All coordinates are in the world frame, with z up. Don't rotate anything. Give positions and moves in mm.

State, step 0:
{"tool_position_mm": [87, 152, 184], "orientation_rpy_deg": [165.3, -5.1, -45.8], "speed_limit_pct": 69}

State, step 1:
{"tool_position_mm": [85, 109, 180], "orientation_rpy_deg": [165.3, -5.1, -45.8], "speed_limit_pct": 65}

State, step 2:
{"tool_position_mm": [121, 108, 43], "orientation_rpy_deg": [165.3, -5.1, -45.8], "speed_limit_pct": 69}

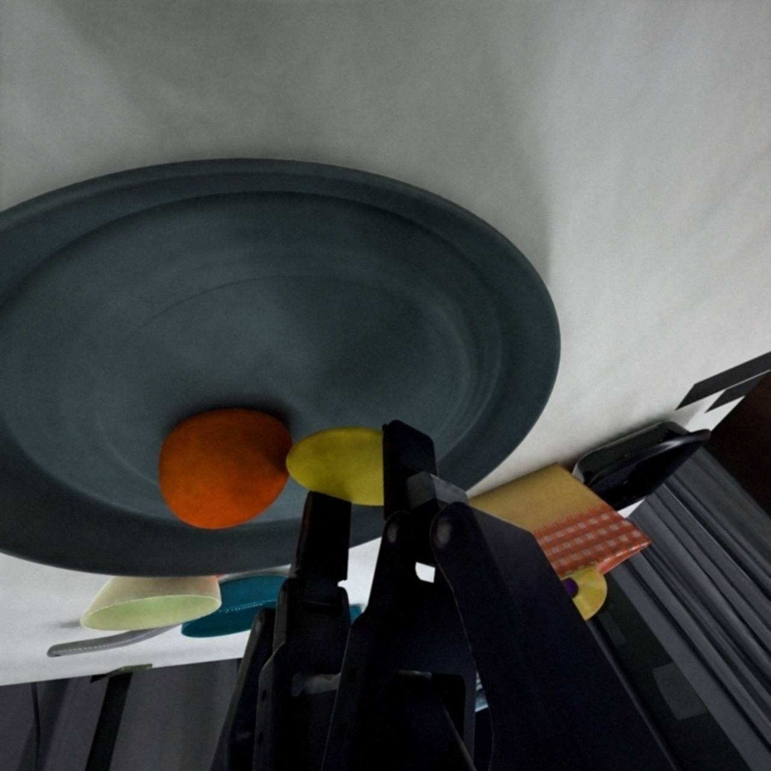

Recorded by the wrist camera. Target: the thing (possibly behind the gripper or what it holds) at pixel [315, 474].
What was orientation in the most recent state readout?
[165.3, -5.1, -45.8]
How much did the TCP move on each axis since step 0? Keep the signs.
[34, -44, -141]
